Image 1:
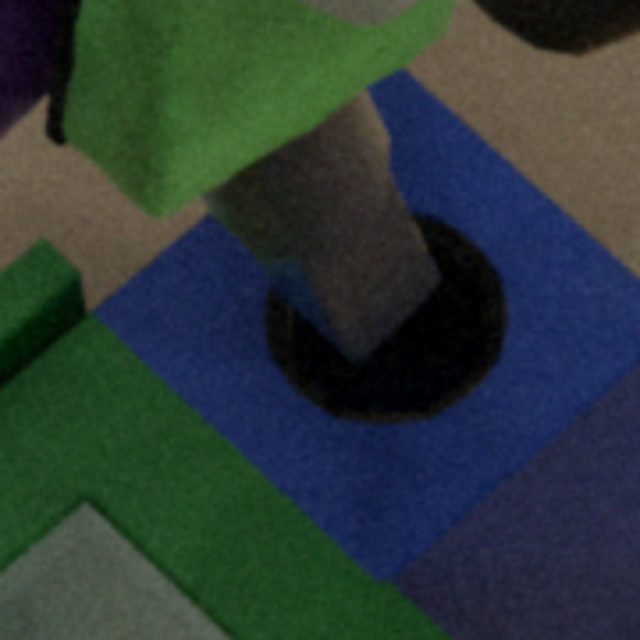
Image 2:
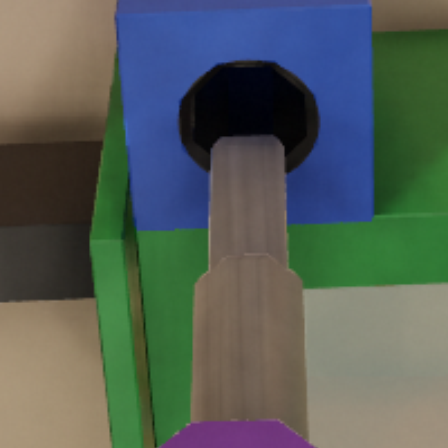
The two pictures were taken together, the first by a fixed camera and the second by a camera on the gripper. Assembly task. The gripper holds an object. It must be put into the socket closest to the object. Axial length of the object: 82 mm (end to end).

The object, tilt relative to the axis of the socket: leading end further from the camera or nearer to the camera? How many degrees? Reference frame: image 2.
12 degrees nearer
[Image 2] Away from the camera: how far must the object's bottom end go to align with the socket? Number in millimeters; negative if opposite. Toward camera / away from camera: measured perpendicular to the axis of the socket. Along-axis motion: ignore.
-1.6
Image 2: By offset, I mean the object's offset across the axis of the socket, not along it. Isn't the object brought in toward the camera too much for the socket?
No
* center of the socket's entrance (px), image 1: (385, 316)
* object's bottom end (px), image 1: (365, 297)
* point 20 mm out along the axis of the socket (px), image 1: (378, 166)
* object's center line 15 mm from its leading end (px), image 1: (321, 216)
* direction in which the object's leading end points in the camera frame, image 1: [0.19, 0.33, 0.93]
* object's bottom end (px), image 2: (248, 155)
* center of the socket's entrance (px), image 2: (248, 123)
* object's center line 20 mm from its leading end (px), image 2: (249, 284)
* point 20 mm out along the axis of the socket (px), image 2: (249, 216)
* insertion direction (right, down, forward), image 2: [-0.02, -0.51, 0.86]
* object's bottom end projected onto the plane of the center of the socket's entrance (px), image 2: (248, 135)
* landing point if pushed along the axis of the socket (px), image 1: (367, 330)
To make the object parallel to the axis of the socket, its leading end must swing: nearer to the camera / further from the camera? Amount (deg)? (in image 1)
7 degrees nearer
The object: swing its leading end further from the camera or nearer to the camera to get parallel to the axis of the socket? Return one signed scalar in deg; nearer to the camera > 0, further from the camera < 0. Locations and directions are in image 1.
7
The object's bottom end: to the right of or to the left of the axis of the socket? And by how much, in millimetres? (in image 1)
1.3 mm left
